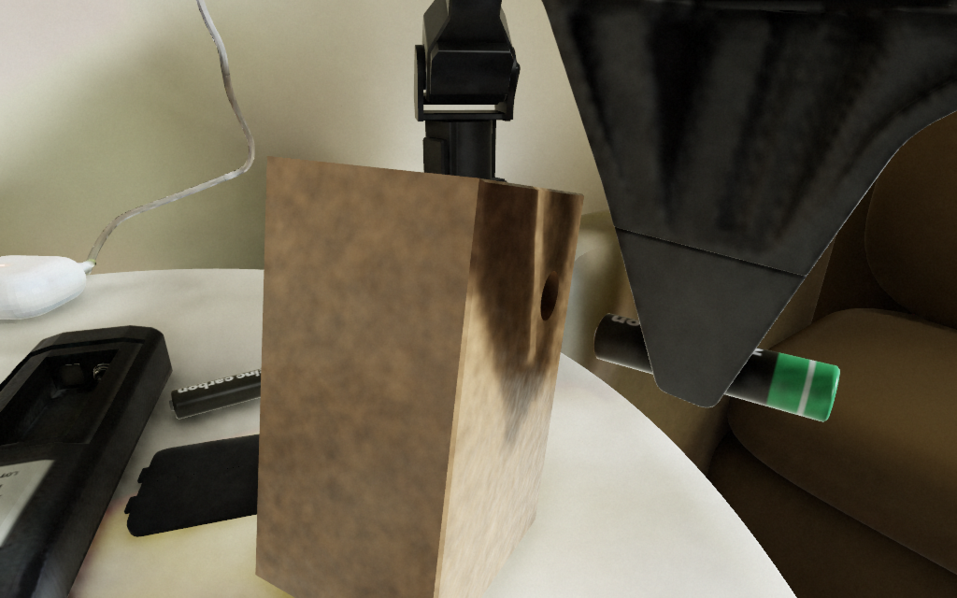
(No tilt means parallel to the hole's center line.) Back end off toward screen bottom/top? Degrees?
Toward screen bottom, 1.6°
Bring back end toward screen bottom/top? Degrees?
Toward screen top, 1.6°
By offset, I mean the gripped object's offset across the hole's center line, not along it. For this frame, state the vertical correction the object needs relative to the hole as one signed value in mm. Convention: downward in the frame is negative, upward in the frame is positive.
+6.1 mm
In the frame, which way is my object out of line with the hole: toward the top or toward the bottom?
bottom
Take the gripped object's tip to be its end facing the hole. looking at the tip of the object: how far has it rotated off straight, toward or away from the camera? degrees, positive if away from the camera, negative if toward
+6.3°
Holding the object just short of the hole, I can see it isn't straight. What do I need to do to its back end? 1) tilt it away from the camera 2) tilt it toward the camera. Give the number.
1
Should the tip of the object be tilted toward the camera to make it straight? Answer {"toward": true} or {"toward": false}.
{"toward": true}
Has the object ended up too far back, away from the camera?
Yes
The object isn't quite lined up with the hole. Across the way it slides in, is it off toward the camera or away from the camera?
away
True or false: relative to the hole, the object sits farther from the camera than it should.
True
